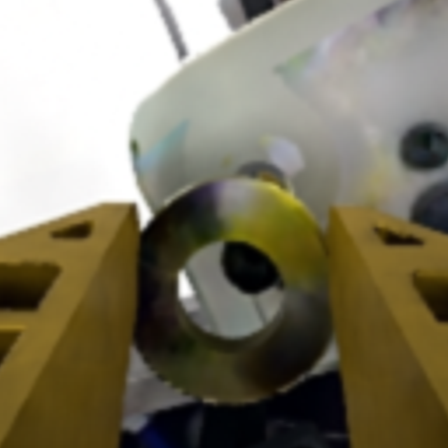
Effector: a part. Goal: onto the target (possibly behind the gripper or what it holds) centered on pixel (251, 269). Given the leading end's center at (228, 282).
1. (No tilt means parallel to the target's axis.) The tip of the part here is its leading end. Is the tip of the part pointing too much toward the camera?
No
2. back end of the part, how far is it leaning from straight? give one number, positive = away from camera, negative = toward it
-12°
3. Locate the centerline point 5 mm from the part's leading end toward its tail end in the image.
(228, 294)
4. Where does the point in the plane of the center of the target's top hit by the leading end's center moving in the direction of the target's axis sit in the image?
(231, 267)
